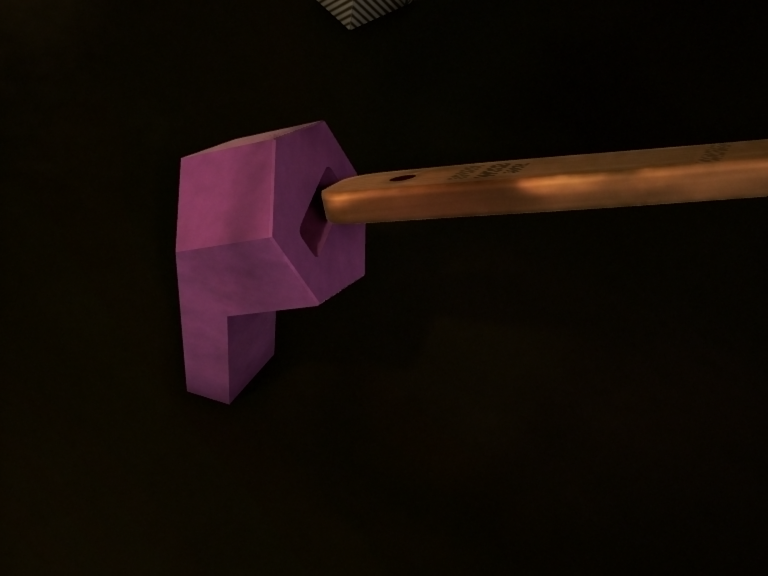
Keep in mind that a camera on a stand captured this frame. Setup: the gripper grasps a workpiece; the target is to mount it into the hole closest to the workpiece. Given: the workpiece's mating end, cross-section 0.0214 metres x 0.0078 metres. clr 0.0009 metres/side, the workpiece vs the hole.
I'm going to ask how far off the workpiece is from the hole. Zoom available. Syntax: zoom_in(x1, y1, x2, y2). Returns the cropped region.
zoom_in(210, 10, 620, 420)
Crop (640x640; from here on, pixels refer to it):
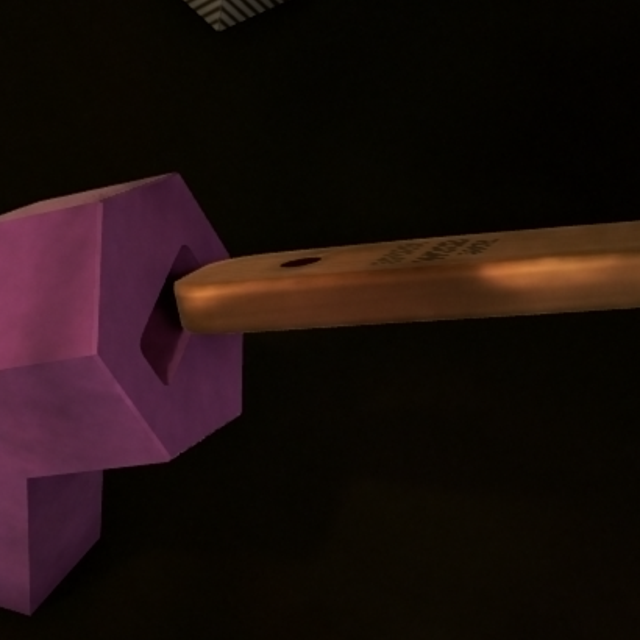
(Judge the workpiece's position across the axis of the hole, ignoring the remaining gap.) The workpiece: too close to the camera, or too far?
Too far
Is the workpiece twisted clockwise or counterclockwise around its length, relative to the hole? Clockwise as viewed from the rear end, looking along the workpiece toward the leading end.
Clockwise
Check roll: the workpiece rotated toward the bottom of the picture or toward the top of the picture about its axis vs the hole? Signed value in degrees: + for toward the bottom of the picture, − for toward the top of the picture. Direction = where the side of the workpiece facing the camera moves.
-29
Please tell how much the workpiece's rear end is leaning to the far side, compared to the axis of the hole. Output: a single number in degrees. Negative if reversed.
2
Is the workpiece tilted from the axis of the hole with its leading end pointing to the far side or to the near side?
Near side
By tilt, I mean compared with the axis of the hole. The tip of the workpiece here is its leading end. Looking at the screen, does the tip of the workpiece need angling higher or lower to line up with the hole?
Lower
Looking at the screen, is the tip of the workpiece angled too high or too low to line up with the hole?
Too high
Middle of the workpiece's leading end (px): [187, 297]
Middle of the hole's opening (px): [175, 313]
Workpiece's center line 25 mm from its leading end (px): [337, 282]
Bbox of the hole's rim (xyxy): [141, 244, 208, 385]
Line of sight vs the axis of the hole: 58°
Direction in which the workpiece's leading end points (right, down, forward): [-0.89, 0.05, 0.45]
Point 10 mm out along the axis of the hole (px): [232, 304]
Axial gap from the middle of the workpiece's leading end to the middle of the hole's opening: 1.3 mm
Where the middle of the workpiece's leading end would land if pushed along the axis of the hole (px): [180, 298]
